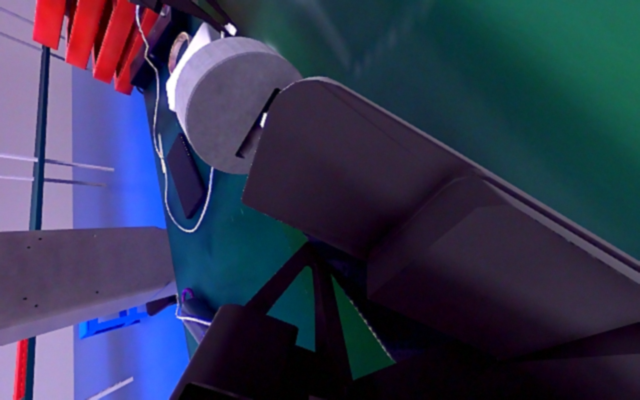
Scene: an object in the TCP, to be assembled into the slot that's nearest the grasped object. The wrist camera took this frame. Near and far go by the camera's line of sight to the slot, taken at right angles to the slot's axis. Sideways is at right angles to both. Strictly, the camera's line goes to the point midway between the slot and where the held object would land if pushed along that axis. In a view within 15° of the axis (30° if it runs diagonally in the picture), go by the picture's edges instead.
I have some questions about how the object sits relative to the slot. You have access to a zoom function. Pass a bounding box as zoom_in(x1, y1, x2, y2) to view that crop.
zoom_in(150, 40, 330, 220)
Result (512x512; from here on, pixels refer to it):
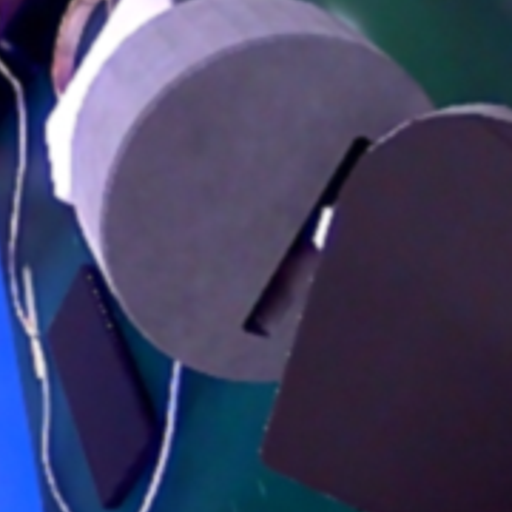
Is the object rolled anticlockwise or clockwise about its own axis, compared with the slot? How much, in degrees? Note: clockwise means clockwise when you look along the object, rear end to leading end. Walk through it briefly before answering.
Across its leading end, its midline runs from x=321, y=242 to x=333, y=206
Matched to the slot, that would run from x=317, y=241 to x=337, y=208
So it's rolled about 15° anticlockwise
Answer: anticlockwise, 15 degrees
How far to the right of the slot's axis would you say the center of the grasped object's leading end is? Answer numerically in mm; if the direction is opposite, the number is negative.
7.7
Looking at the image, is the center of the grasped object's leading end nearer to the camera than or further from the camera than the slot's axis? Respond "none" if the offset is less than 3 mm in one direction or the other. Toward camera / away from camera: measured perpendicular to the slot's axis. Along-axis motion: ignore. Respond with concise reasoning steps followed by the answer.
Leading end at x=327, y=225, slot at x=310, y=245
Gap along the axis ≈ 10.3 mm
Pushed straight in, it lands at x=310, y=206
Its miss has a component of 29.4 px nearer to the camera
Scale that way ≈ 2.94 px/mm
Offset = 29.4 / 2.94 = 10.0 mm
Answer: nearer
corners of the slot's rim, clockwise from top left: x=358, y=132, x=386, y=153, x=269, y=338, x=239, y=330
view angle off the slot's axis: 40 degrees
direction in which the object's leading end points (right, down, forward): [-0.57, -0.70, 0.43]
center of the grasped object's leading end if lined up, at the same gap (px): x=325, y=264
